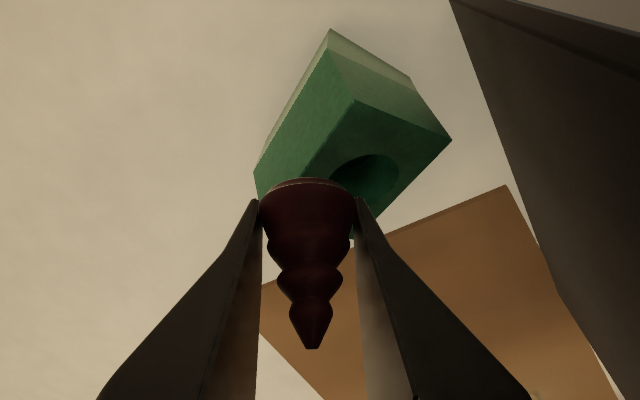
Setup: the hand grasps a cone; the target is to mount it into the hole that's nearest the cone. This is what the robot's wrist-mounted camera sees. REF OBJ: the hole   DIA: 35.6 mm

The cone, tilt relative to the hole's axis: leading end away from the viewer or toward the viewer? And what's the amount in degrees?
Toward, 9°

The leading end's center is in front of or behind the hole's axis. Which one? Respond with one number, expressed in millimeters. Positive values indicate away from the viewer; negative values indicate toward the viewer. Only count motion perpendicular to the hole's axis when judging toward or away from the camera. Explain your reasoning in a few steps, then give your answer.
Leading end at (307, 195), hole at (362, 183)
Gap along the axis ≈ 20.2 mm
Pushed straight in, it lands at (295, 156)
Its miss has a component of 49.0 px toward the viewer
Scale that way ≈ 1.57 px/mm
Offset = 49.0 / 1.57 = 31.2 mm
Final answer: -31.2

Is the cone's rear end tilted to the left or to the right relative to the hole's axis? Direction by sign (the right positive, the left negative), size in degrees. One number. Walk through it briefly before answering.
Leading end at (307, 195)
50 mm back along its center line: (311, 344)
If it were straight, that would be at (348, 329)
The difference has a component of 43.6 px to the left
At about 3.48 px/mm, that's 43.6 / 3.48 = 12.5 mm
Its rear end leans asin(12.5 / 50) = 14° that way, so its leading end points to the right
Final answer: -14
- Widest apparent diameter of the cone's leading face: 82 px
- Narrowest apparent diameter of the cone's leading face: 39 px
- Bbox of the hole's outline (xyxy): [324, 154, 399, 209]
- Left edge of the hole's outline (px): (325, 197)
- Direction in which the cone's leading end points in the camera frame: [-0.04, -0.89, 0.46]
